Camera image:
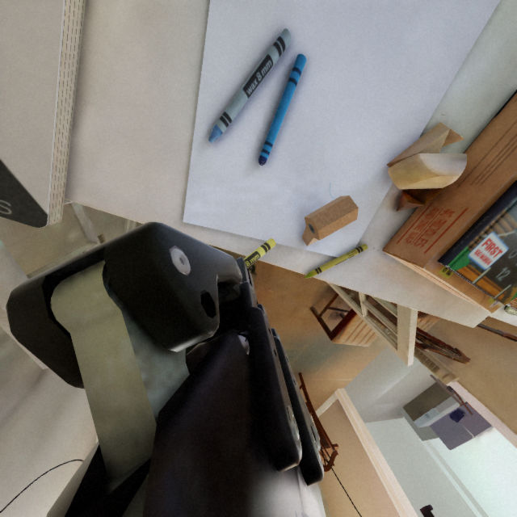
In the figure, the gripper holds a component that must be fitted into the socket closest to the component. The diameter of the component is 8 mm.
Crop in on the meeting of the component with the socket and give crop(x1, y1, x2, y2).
crop(230, 180, 340, 290)
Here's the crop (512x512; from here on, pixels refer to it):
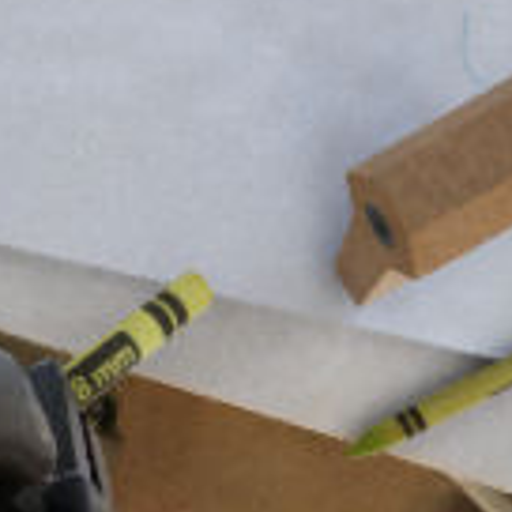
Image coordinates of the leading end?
(198, 287)
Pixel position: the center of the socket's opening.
(379, 226)
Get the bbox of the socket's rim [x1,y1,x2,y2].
[366, 206, 392, 245]
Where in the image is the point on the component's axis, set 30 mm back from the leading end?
(86, 377)
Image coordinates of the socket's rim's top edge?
(368, 206)
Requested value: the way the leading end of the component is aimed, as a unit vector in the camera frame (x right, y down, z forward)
[0.71, -0.58, 0.39]
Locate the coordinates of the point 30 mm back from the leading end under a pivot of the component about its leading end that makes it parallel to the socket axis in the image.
(67, 362)
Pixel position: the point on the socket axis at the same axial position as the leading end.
(216, 318)
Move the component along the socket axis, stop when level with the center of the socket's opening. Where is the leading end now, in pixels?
(361, 194)
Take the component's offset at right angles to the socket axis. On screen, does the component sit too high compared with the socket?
Yes
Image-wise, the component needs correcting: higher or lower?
Lower
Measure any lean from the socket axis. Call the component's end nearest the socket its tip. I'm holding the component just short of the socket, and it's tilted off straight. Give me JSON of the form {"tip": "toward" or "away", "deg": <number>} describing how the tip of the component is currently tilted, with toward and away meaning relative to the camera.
{"tip": "away", "deg": 27}
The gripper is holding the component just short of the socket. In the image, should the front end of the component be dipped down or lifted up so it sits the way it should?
down
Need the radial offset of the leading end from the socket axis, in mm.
7.1 mm
